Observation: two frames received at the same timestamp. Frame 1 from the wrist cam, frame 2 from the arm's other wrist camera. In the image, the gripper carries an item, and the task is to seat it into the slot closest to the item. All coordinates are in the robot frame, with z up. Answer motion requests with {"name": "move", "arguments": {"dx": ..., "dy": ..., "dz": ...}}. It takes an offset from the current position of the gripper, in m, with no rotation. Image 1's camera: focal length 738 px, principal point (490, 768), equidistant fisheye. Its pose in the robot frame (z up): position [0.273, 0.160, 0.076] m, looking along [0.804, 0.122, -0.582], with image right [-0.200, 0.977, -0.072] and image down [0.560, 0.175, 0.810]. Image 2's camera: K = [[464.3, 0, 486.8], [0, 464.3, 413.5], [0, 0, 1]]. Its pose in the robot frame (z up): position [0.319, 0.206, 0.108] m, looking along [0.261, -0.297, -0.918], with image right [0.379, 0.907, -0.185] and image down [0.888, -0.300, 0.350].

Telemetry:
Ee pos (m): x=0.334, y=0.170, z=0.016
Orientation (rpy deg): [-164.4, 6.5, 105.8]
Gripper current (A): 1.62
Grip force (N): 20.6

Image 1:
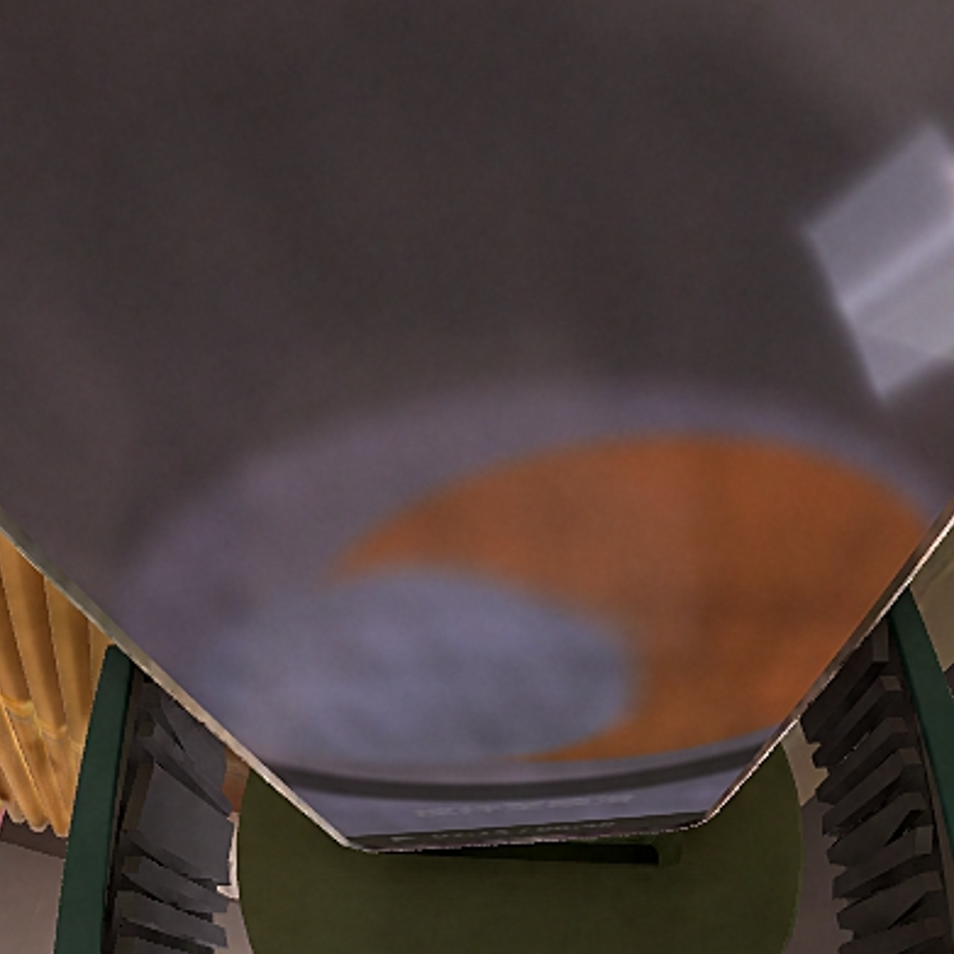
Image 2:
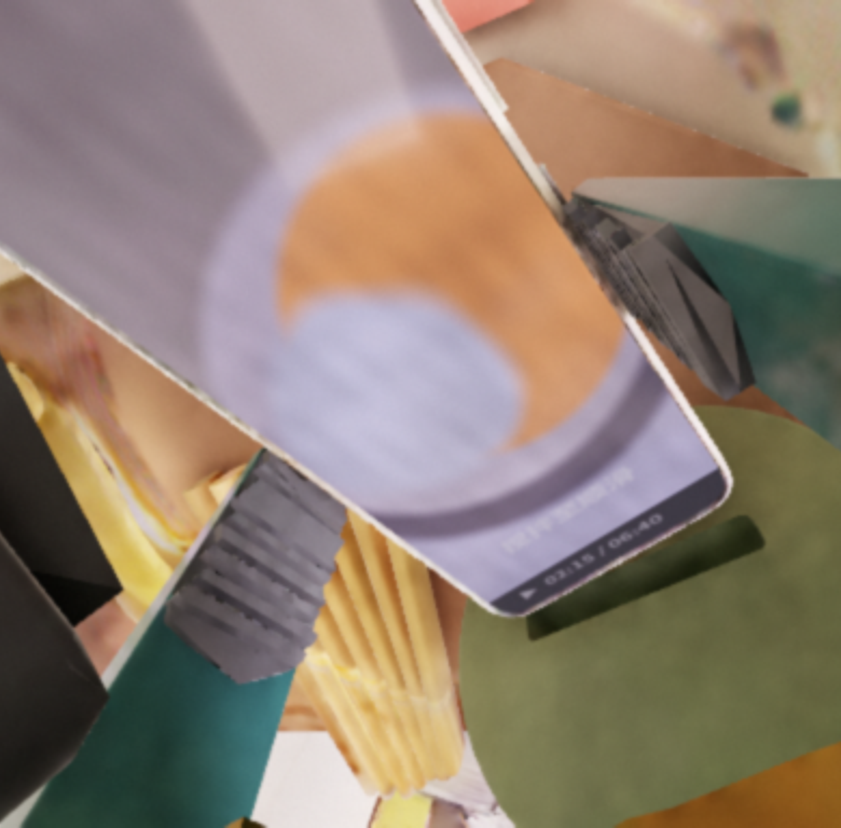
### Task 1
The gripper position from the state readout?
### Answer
x=0.334, y=0.170, z=0.016
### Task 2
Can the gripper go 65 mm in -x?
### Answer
{"name": "move", "arguments": {"dx": -0.065, "dy": 0.000, "dz": 0.000}}
